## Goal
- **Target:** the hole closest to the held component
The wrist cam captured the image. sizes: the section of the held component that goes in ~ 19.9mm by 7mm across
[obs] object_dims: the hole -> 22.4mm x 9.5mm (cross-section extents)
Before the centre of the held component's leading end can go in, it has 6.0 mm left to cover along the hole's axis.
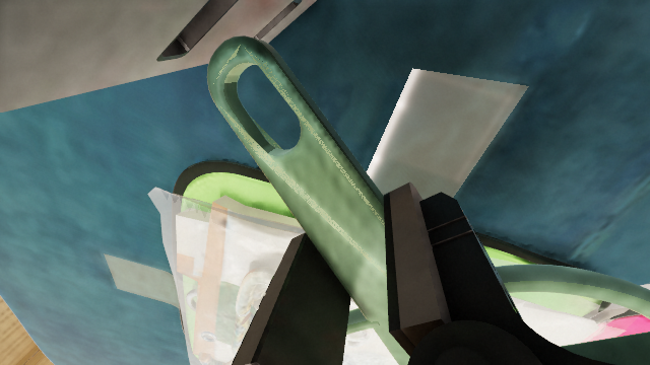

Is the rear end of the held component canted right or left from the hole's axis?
left

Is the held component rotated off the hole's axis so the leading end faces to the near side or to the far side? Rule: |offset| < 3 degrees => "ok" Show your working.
Leading end at [225, 46]
50 mm back along its center line: [344, 222]
If it were straight, that would be at [345, 206]
The difference has a component of 14.7 px to the near side
At about 1.78 px/mm, that's 14.7 / 1.78 = 8.3 mm
Its rear end leans asin(8.3 / 50) = 10° that way, so its leading end points to the far side
Final answer: far side

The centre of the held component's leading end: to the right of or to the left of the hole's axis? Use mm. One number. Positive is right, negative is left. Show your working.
Leading end at [225, 46], hole at [203, 23]
Gap along the axis ≈ 6.0 mm
Pushed straight in, it lands at [205, 20]
Its miss has a component of 3.5 px right
Scale that way ≈ 4.65 px/mm
Offset = 3.5 / 4.65 = 0.8 mm
Final answer: 0.8
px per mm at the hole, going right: 4.6
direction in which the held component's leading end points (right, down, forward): [-0.55, -0.81, -0.20]
